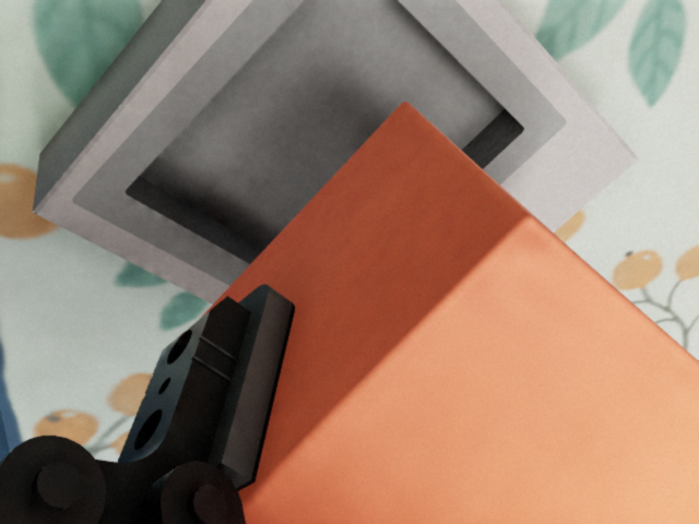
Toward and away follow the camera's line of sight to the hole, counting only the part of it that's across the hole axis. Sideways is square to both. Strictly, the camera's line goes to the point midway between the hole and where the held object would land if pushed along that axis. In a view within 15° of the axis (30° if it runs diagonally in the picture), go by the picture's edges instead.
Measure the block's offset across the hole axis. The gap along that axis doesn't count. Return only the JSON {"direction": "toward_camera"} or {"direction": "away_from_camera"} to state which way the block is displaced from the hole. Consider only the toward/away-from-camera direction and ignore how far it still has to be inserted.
{"direction": "away_from_camera"}
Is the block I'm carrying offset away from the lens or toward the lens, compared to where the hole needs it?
It's offset away from the lens.
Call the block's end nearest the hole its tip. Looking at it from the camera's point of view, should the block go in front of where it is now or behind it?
front
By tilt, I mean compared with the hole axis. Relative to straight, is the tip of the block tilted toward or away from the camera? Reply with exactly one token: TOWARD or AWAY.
AWAY
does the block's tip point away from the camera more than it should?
yes
